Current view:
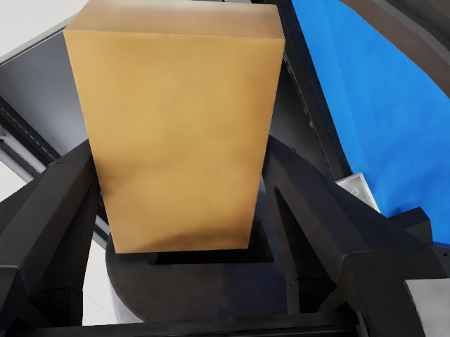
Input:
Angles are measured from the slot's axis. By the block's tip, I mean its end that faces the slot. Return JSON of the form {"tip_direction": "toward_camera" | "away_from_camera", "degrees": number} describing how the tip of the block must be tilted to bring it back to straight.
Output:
{"tip_direction": "toward_camera", "degrees": 5}

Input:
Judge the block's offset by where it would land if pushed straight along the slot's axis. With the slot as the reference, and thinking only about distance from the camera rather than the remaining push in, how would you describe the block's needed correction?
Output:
Further from the camera

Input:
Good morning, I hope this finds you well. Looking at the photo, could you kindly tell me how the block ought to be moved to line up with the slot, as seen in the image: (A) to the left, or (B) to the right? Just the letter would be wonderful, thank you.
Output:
B
